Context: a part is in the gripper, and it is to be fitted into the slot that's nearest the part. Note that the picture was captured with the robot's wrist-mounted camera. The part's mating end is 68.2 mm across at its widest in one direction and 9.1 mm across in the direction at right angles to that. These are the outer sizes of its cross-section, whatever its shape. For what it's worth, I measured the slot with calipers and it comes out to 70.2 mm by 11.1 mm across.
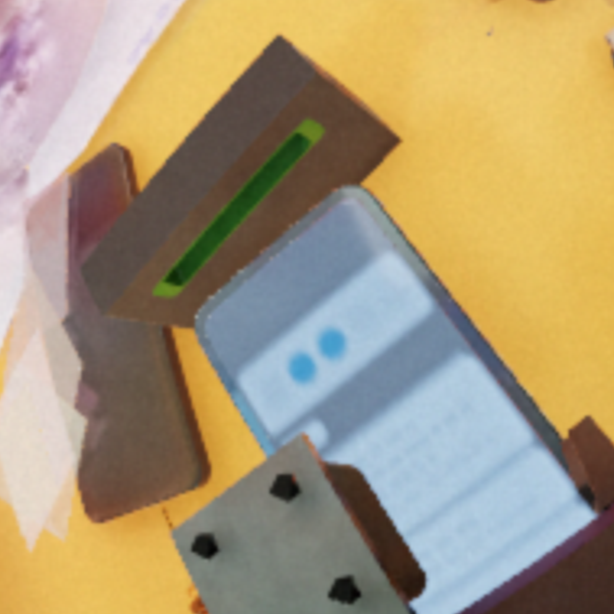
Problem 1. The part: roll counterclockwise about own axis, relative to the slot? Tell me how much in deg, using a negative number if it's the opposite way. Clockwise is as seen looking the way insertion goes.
-6.0
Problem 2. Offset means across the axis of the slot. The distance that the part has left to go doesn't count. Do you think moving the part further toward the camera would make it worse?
Yes
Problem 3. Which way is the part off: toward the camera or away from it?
Toward the camera, 16.3 mm.
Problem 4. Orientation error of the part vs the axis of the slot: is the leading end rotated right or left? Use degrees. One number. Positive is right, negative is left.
2.4
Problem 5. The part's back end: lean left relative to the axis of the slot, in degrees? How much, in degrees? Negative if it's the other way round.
2.4
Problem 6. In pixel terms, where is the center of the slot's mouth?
(235, 213)
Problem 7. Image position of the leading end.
(272, 250)
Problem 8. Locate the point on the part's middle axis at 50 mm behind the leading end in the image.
(364, 387)
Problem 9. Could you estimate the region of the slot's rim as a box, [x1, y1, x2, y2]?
[161, 131, 313, 286]
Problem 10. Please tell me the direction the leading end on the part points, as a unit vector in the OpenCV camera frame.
[-0.56, -0.75, 0.35]
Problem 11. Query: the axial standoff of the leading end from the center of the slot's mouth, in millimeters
30.3 mm
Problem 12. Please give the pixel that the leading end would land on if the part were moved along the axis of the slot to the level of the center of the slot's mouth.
(224, 184)
